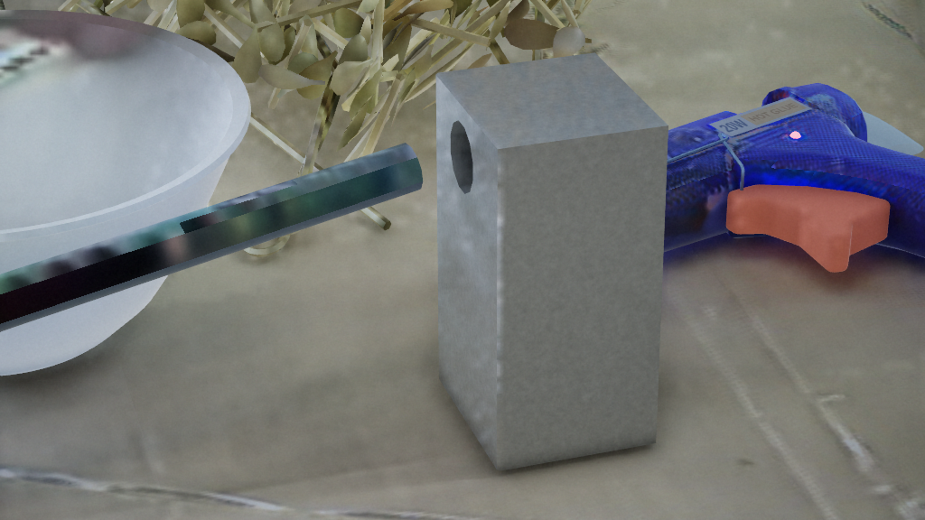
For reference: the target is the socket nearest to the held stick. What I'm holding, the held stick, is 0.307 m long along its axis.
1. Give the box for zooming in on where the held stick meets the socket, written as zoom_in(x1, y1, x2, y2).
zoom_in(220, 30, 490, 300)
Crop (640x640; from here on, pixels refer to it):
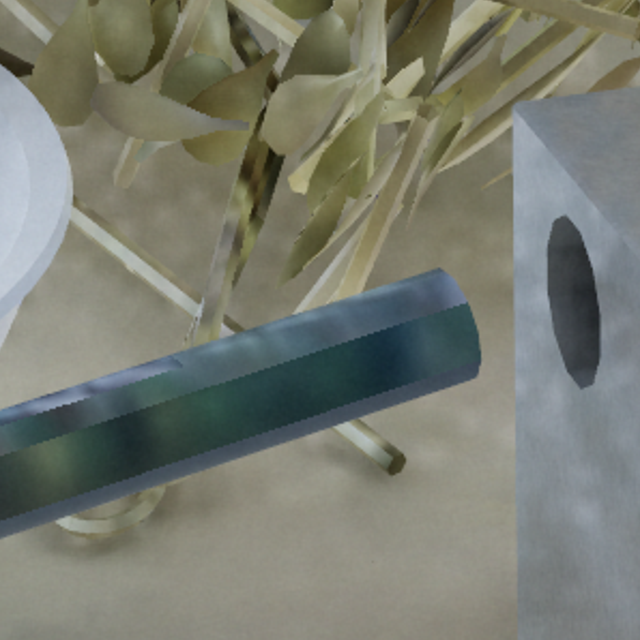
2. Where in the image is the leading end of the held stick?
[453, 324]
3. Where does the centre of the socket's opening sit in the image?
[573, 302]
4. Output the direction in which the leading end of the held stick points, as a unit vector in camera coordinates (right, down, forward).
[0.87, -0.31, 0.38]
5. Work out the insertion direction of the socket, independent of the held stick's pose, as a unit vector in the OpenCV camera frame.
[0.95, -0.14, 0.27]
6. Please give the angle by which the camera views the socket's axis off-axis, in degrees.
73.8
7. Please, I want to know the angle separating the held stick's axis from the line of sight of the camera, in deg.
68.4
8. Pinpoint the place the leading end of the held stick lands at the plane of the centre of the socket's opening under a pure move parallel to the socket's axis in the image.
[558, 310]
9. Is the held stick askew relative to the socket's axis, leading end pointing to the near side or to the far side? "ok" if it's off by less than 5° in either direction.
Far side
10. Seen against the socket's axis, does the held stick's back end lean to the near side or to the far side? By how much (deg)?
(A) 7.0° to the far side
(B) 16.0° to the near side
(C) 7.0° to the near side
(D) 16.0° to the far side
C
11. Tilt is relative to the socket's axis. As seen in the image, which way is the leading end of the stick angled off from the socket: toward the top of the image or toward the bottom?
top
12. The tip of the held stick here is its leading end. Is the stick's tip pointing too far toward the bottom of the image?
No
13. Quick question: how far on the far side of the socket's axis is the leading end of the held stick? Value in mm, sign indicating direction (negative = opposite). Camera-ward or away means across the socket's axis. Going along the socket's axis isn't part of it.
4.9
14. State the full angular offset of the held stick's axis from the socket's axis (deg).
11.9
